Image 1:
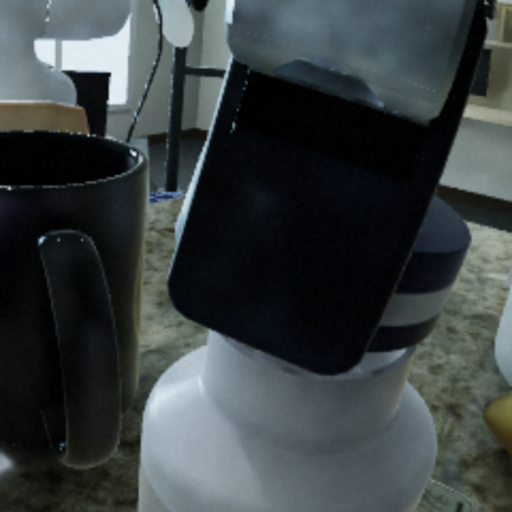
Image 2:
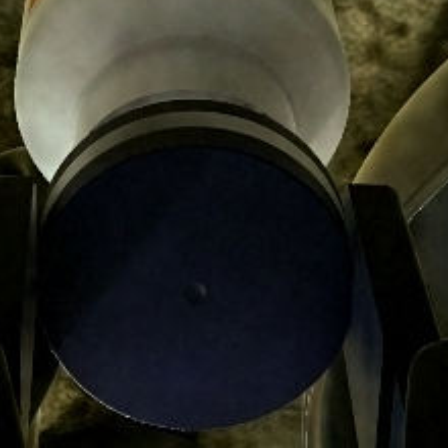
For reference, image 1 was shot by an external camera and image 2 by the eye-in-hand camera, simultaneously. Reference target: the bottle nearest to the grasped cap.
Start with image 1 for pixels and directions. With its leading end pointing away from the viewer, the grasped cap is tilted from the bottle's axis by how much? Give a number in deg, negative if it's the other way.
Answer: 1
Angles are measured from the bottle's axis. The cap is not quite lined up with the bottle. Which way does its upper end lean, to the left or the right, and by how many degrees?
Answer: To the right, 12°
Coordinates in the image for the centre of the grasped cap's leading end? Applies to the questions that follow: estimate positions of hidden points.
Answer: (309, 266)
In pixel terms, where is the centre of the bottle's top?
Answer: (316, 317)
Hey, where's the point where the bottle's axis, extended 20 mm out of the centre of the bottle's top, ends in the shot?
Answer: (338, 189)
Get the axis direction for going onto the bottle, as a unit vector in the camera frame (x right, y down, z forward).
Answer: [-0.06, 0.97, 0.23]
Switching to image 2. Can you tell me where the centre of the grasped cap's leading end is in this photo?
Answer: (191, 240)
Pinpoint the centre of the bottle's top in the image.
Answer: (186, 187)
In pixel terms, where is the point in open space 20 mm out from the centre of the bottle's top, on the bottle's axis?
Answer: (192, 288)
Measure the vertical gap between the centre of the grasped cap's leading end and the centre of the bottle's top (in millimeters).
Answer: 8.1 mm
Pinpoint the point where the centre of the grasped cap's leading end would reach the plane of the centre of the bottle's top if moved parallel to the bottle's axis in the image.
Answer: (188, 201)
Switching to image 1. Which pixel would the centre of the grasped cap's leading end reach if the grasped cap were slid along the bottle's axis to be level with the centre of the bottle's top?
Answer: (301, 314)
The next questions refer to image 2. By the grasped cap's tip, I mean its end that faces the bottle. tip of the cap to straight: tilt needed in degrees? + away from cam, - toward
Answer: -12°
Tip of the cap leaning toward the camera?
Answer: No
